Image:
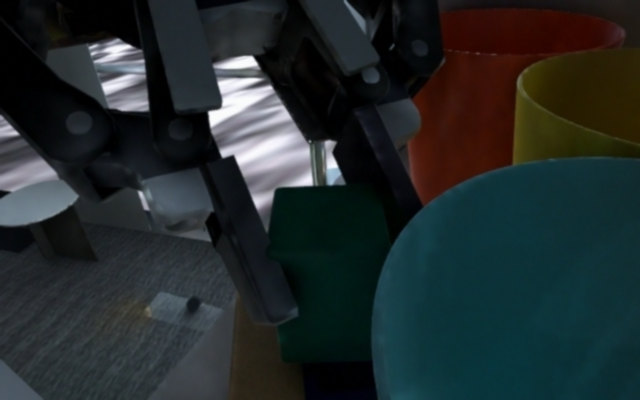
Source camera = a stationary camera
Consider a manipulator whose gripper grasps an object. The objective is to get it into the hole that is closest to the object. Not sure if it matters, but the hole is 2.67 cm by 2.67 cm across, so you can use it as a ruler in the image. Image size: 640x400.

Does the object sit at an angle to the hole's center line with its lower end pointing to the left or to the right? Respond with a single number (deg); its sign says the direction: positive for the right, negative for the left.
-1
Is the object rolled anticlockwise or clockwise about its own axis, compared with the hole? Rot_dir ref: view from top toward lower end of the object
clockwise
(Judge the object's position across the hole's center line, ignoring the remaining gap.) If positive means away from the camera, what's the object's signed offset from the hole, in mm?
+4.6 mm
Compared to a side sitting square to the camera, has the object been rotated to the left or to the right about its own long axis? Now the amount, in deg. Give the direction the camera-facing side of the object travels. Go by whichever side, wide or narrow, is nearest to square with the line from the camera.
1 deg left
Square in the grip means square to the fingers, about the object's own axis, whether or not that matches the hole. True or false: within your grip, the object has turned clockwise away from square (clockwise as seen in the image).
True
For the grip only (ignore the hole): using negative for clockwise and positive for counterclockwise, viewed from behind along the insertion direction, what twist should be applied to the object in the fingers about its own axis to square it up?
27°
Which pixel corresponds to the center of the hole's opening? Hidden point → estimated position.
(363, 341)
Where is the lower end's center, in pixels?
(332, 322)
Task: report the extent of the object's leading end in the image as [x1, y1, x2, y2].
[280, 286, 386, 365]
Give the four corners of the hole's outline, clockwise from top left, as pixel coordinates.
(309, 310), (400, 298), (429, 379), (318, 394)
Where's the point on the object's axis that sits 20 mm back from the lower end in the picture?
(329, 266)
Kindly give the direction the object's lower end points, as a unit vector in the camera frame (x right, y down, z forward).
[0.05, 0.84, 0.54]
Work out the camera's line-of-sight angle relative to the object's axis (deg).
41
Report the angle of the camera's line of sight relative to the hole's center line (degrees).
39
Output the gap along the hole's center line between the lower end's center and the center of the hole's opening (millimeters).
2.3
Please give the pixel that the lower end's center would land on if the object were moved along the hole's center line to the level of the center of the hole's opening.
(332, 328)
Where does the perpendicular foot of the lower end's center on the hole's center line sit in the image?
(363, 335)
